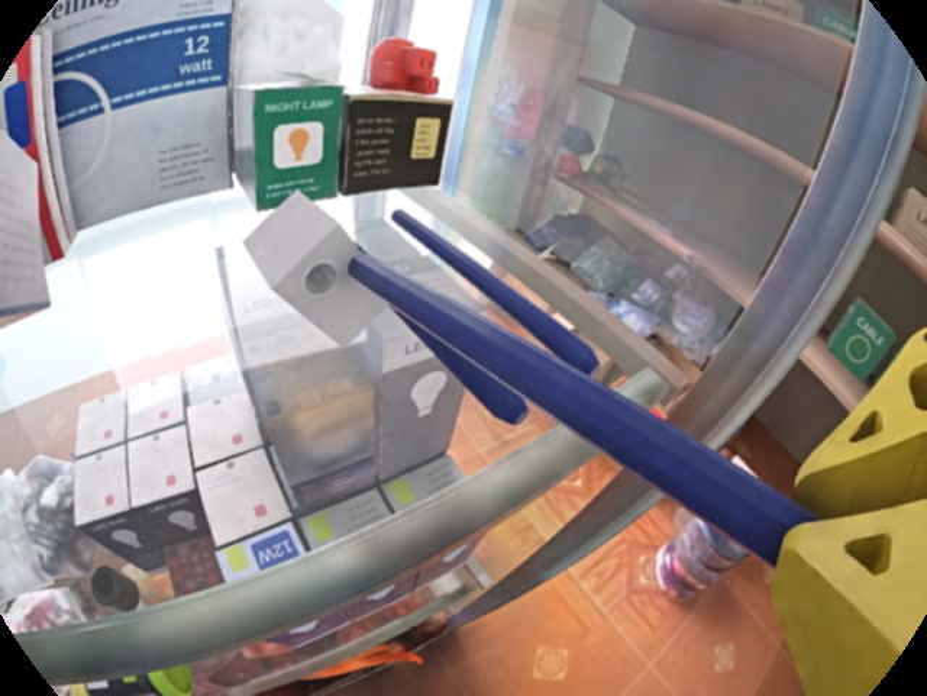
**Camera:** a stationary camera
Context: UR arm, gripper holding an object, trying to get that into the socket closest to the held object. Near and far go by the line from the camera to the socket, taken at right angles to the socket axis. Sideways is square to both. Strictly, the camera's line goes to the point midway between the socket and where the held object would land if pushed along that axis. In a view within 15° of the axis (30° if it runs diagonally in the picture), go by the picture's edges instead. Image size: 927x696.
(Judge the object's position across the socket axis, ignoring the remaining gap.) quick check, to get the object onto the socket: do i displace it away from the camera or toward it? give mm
toward the camera, 5.3 mm

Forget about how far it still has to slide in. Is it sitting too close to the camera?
No

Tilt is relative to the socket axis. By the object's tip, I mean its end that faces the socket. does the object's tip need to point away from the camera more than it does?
no

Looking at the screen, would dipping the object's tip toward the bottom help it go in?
No

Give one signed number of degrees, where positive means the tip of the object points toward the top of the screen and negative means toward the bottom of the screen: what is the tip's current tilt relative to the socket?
-6
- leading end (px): (360, 266)
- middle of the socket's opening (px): (321, 279)
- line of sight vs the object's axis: 36 degrees
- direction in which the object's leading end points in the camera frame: [-0.69, -0.46, 0.56]
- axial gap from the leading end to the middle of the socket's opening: 2.0 mm
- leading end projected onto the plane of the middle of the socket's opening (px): (356, 263)
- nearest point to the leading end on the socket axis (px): (324, 282)
